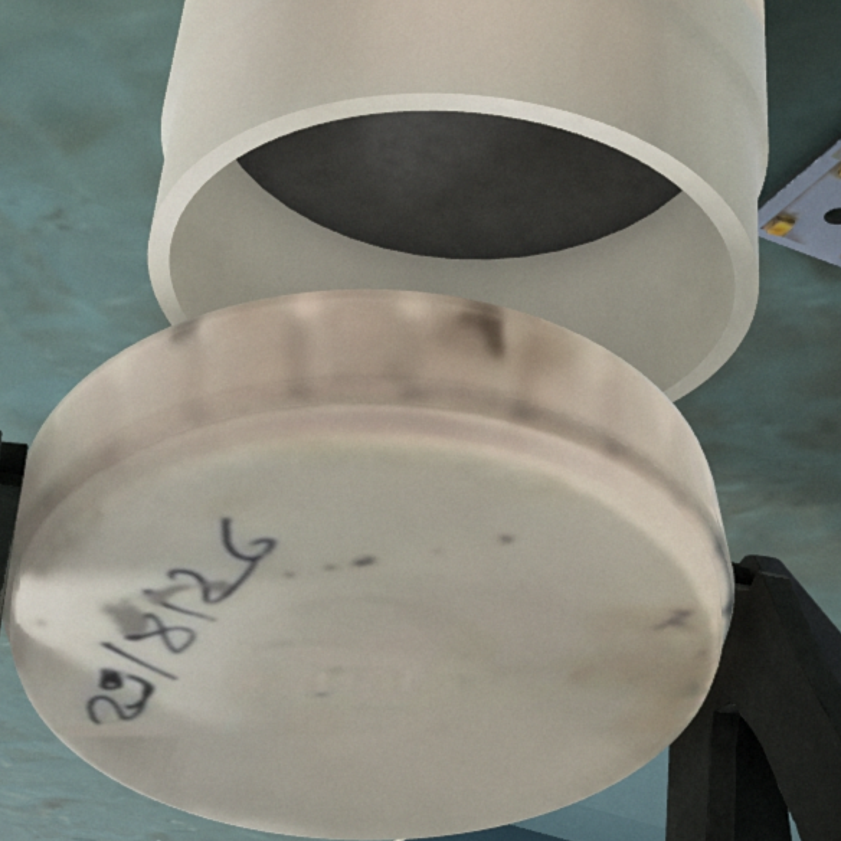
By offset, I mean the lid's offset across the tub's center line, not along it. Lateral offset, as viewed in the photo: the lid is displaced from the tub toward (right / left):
Left
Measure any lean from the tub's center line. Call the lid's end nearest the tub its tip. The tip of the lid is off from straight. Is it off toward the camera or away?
away
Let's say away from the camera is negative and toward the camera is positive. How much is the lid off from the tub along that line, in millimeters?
-14 mm
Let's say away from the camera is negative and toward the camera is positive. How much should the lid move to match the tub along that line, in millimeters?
+14 mm
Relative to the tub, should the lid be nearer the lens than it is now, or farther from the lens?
Nearer
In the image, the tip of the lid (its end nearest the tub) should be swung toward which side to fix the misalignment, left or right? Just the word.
right
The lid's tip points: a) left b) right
a
